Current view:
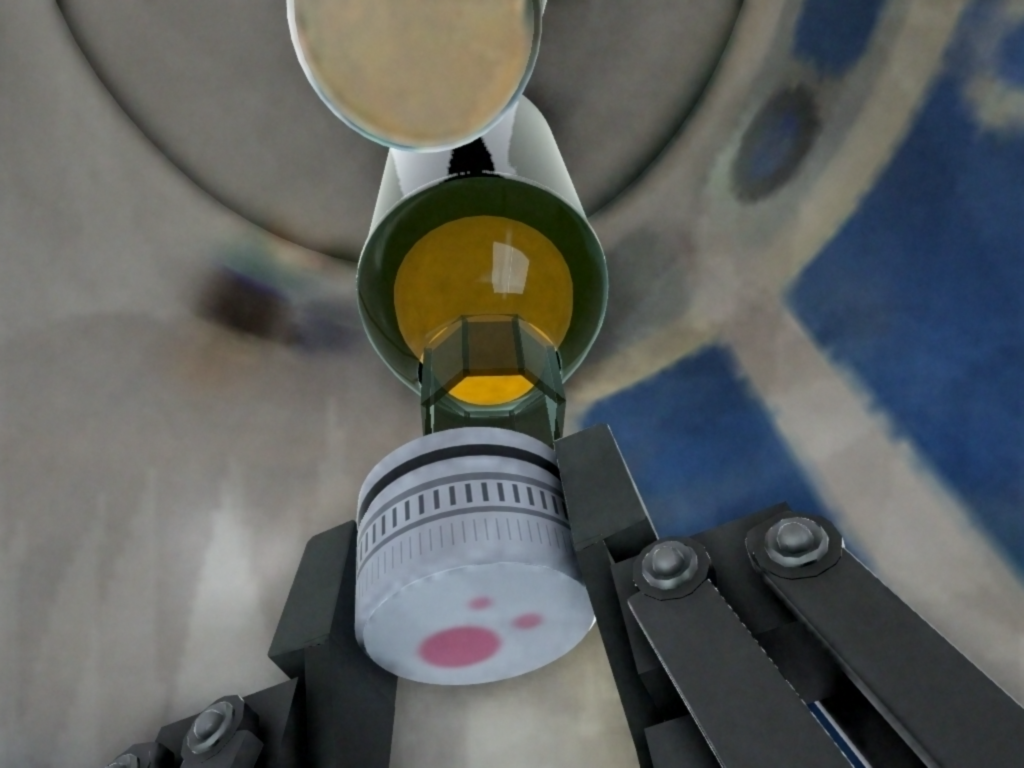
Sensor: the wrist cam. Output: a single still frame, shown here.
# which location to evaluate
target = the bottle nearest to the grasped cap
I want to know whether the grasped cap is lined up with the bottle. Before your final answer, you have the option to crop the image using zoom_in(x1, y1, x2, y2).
zoom_in(230, 290, 650, 710)
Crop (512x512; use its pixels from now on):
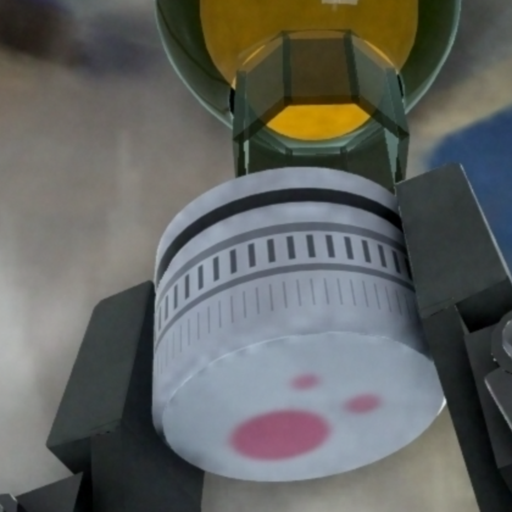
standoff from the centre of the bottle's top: 15.7 mm
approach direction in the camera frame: [-0.07, -0.62, 0.78]
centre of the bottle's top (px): [322, 165]
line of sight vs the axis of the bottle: 42°
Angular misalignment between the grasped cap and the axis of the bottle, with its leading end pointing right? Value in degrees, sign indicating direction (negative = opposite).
-4
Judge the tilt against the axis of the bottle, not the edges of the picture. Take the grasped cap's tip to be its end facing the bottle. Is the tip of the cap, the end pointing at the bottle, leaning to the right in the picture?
No
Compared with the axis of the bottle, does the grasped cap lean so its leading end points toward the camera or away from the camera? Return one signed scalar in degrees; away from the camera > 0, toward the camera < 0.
-3
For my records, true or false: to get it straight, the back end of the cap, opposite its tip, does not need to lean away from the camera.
True
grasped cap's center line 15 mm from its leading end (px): [303, 381]
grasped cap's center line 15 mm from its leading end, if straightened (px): [291, 379]
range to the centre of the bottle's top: 10.1 cm
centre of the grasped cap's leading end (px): [289, 260]
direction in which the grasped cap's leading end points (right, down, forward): [-0.14, -0.65, 0.75]
